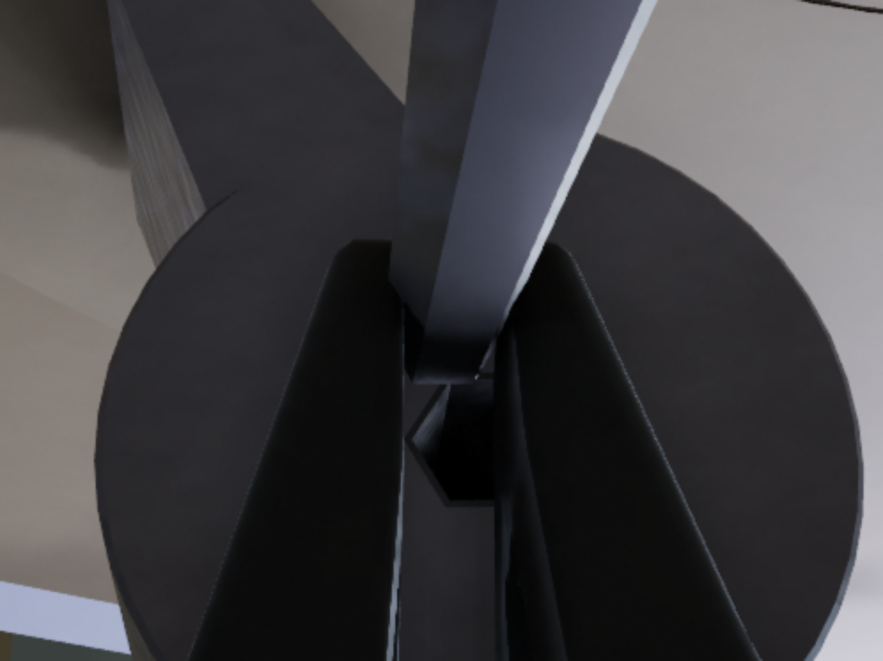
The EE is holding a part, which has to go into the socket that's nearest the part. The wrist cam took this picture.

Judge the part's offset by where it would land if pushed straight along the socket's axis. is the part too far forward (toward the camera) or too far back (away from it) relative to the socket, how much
too far forward, 5.6 mm
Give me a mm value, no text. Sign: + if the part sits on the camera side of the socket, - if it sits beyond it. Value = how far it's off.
5.6
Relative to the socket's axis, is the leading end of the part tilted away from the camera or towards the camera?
away
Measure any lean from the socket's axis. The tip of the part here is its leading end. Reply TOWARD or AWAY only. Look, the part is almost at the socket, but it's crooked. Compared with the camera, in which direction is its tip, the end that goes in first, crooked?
AWAY
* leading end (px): (442, 334)
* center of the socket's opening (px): (489, 438)
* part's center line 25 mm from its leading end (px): (466, 249)
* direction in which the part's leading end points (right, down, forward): [-0.11, 0.20, 0.97]
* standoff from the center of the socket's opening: 27.8 mm
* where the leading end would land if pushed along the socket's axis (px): (415, 497)
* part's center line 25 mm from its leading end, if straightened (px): (479, 115)
